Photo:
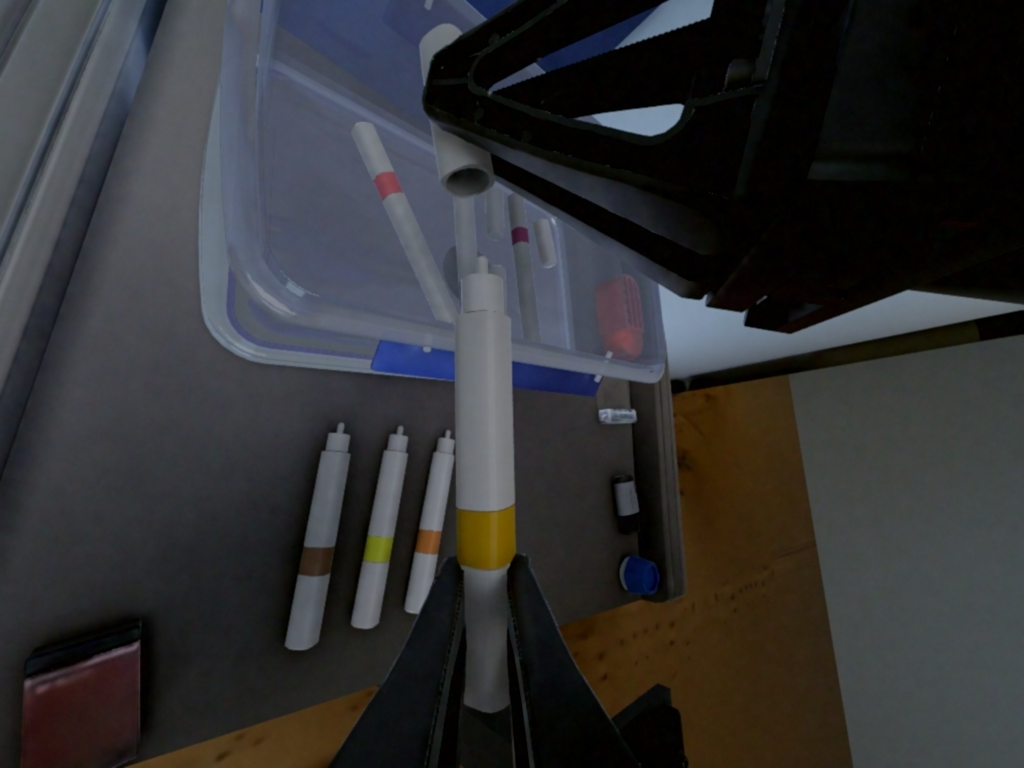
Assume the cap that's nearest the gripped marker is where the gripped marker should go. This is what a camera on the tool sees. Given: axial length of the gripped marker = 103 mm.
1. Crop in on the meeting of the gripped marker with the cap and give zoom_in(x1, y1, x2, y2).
zoom_in(310, 90, 670, 450)
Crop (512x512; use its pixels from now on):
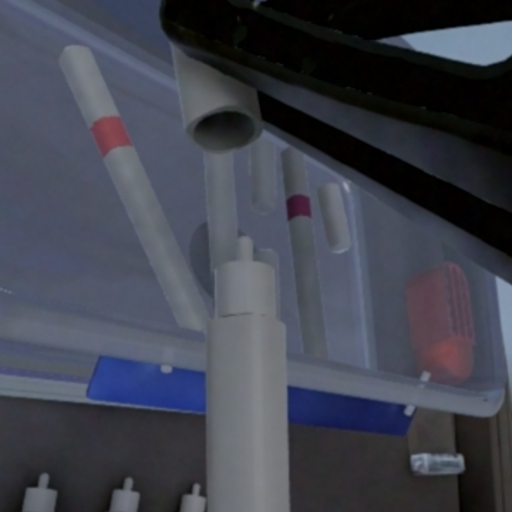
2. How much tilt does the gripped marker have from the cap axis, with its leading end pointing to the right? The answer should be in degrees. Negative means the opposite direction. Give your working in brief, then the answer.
Leading end at [244, 236]
30 mm back along its center line: [247, 407]
If it were straight, that would be at [273, 405]
The difference has a component of 26.0 px to the left
At about 5.89 px/mm, that's 26.0 / 5.89 = 4.4 mm
Its tail end leans asin(4.4 / 30) = 8° that way, so its leading end points to the right
=> 8
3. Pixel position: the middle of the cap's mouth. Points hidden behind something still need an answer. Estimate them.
[224, 131]
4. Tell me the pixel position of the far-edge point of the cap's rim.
[227, 149]
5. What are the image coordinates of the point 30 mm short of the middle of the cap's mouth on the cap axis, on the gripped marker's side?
[252, 296]
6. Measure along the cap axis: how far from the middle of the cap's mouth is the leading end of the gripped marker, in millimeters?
19.0 mm
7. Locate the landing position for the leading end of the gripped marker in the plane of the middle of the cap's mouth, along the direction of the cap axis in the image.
[226, 133]
